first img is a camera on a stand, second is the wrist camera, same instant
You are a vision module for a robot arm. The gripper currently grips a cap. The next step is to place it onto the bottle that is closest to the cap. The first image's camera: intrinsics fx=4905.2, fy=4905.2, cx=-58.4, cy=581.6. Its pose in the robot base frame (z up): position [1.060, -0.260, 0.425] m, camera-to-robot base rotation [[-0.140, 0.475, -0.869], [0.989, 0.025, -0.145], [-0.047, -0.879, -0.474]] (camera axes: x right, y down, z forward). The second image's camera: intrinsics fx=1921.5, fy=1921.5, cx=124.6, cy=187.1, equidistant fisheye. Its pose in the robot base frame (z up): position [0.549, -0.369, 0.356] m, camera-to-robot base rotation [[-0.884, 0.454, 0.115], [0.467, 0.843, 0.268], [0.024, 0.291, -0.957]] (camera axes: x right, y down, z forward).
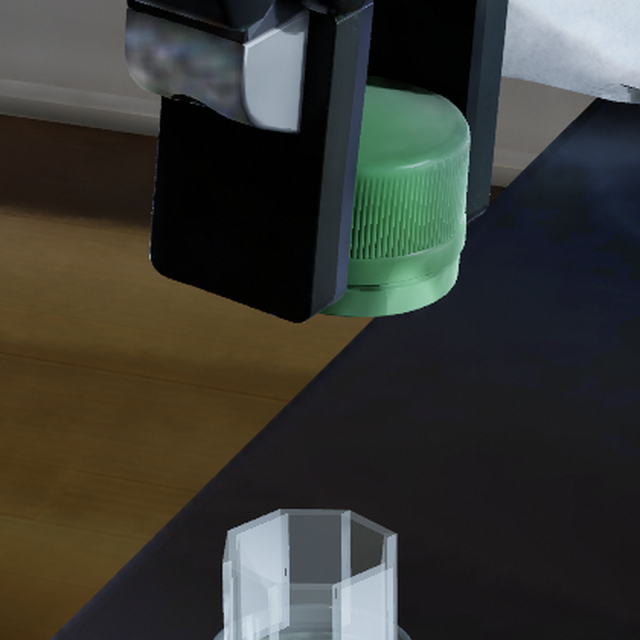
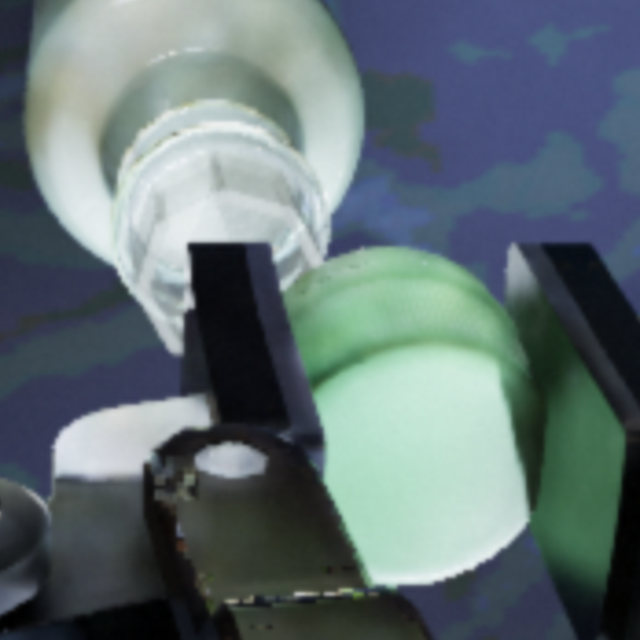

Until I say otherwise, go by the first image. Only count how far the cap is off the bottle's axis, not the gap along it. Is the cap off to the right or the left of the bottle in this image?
The right
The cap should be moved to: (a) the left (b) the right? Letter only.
a
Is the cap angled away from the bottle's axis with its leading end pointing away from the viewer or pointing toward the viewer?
away
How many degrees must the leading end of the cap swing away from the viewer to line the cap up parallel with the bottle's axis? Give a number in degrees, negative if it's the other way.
-2
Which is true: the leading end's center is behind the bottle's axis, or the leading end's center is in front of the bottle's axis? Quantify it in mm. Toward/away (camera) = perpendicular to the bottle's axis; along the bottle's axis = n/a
behind, 11 mm
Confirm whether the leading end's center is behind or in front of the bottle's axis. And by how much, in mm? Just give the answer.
behind, 11 mm
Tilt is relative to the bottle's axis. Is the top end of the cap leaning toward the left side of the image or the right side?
Right side
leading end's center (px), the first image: (346, 267)
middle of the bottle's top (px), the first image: (309, 548)
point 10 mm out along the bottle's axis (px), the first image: (308, 470)
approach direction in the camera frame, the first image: [0.05, 0.88, 0.47]
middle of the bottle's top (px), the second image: (231, 281)
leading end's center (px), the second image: (380, 369)
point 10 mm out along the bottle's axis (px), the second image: (239, 314)
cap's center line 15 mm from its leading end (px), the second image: (407, 447)
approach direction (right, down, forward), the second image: [-0.02, -0.29, 0.96]
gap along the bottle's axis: 30 mm
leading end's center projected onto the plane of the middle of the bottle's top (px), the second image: (338, 263)
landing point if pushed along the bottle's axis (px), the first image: (348, 504)
